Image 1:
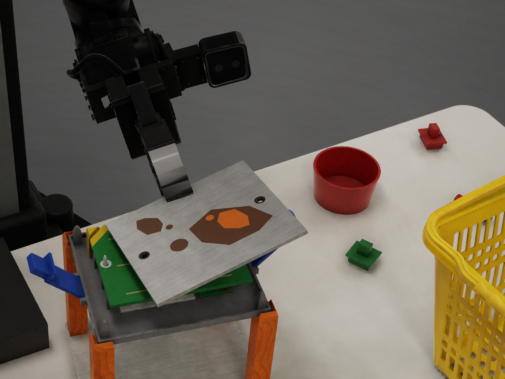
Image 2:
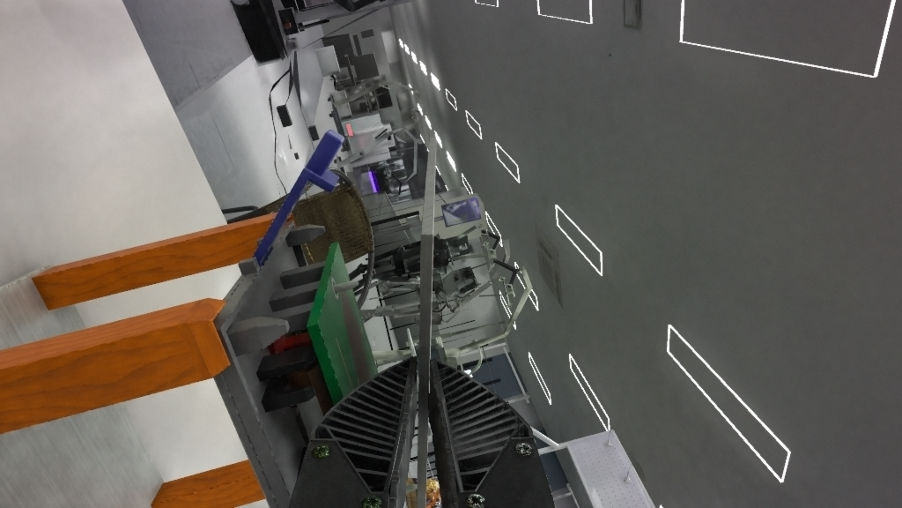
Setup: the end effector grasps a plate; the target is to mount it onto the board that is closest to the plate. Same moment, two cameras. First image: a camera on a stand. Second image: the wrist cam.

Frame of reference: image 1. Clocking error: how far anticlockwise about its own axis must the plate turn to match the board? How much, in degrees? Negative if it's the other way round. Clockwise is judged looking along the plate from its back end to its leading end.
-8
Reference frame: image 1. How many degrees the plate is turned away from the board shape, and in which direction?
8° counterclockwise
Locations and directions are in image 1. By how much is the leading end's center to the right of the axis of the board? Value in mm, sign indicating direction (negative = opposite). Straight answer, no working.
+30.6
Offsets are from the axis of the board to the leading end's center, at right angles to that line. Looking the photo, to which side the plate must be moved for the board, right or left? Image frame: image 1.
Left
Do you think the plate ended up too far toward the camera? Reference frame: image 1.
Yes
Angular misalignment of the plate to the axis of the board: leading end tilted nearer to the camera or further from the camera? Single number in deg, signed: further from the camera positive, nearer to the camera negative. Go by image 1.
-2
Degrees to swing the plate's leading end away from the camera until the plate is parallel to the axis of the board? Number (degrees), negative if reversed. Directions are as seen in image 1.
+2
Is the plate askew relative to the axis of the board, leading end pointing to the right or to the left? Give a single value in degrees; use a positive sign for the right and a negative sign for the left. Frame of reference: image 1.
+16
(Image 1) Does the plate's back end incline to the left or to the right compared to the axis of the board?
Left
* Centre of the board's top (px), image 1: (168,253)
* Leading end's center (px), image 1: (203,230)
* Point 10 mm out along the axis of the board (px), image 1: (168,245)
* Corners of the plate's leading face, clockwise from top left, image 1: (106,227), (243,163), (308,233), (157,307)
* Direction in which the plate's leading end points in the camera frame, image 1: [0.20, 0.77, 0.61]
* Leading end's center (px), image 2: (423,314)
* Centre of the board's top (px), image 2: (369,397)
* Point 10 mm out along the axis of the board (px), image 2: (390,391)
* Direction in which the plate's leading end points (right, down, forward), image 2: [-1.00, -0.03, -0.03]
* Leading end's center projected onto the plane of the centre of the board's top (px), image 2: (354,332)
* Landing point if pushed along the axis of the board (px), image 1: (202,258)
